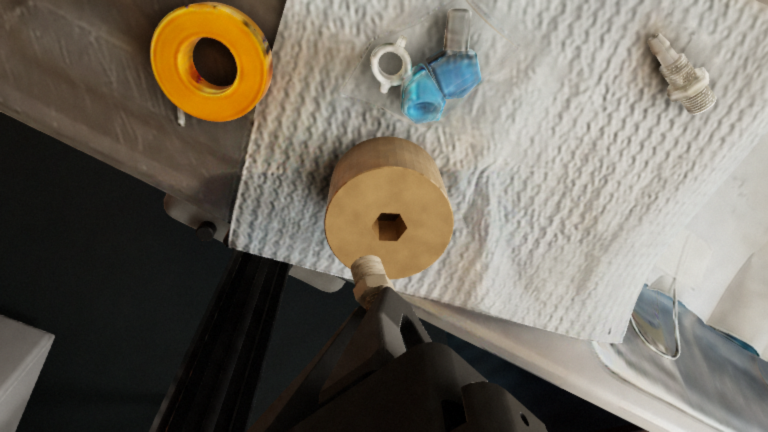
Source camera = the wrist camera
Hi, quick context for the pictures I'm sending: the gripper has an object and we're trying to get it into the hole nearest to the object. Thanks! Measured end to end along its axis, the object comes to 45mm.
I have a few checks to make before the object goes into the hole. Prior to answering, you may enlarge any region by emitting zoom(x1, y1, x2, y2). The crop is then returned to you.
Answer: zoom(280, 170, 420, 310)
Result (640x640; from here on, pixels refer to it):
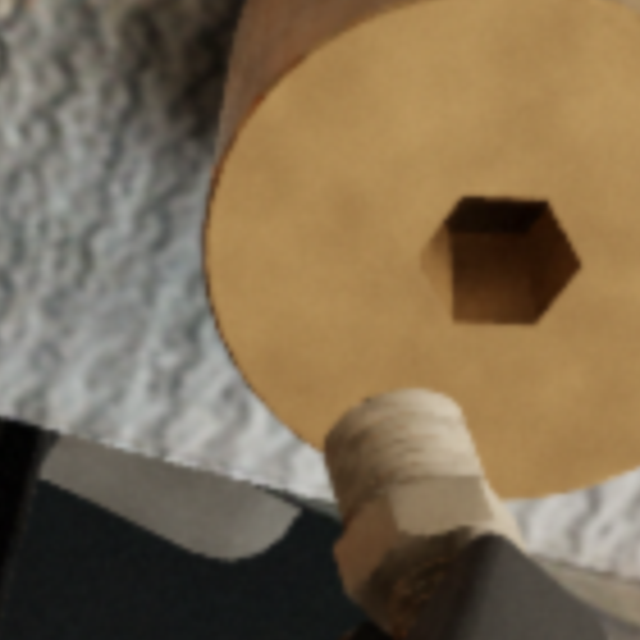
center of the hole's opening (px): (499, 261)
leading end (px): (391, 433)
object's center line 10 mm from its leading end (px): (419, 518)
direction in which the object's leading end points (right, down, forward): [-0.28, -0.68, 0.68]
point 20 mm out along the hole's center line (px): (507, 362)
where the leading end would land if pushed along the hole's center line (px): (392, 253)

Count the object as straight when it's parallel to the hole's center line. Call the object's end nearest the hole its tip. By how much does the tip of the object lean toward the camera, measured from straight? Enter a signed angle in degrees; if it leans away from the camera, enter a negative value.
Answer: 17°

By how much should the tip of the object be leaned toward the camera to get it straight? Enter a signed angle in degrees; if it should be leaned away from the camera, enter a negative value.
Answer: -17°

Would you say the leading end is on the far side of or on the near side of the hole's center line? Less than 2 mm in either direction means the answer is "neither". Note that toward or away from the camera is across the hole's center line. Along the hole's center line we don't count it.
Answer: neither

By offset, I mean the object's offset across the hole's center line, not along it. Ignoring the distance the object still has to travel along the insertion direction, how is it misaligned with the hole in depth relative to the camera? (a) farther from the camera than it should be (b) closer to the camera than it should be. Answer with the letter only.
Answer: b

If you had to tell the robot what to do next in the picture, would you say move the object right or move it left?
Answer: I'd say move it right.

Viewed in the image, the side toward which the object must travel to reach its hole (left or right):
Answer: Right
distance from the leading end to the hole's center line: 11.3 mm
